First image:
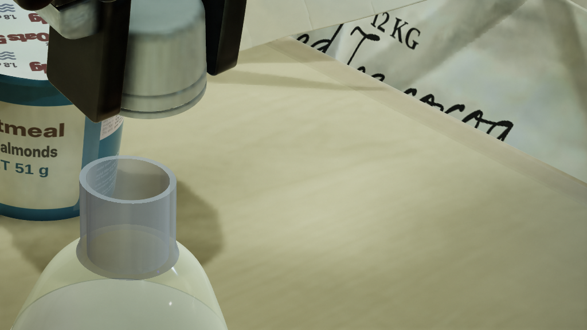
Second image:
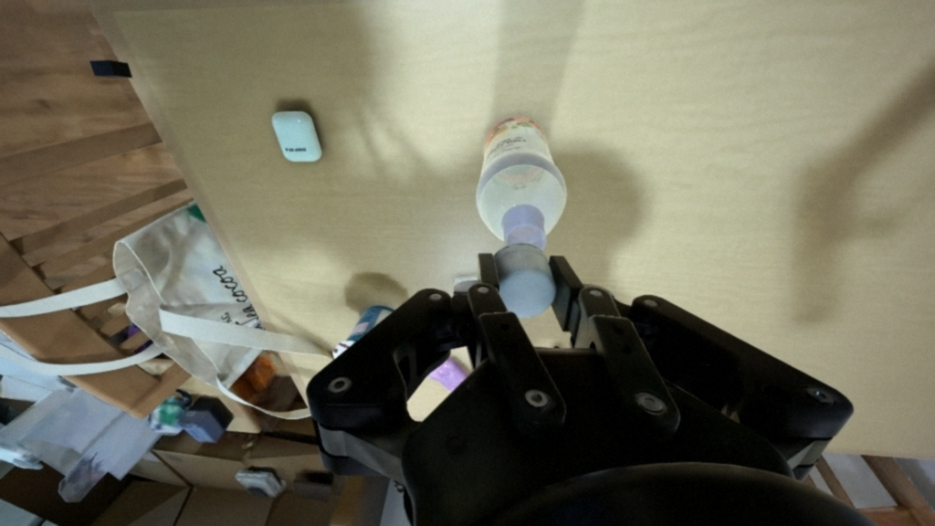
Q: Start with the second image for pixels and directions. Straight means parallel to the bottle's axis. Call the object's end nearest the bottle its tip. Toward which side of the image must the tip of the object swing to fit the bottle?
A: Right

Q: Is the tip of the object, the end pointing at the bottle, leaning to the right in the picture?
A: No

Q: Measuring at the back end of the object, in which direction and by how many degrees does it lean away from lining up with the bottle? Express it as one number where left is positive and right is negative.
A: -5.8°

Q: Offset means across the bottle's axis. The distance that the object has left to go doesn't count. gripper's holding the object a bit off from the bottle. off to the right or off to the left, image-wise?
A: to the left

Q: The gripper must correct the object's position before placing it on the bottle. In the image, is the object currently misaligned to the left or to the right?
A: To the left

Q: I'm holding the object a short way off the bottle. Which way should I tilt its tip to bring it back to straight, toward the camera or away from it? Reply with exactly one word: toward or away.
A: toward

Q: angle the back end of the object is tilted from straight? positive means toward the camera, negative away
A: +4.2°

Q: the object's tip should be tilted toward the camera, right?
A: yes
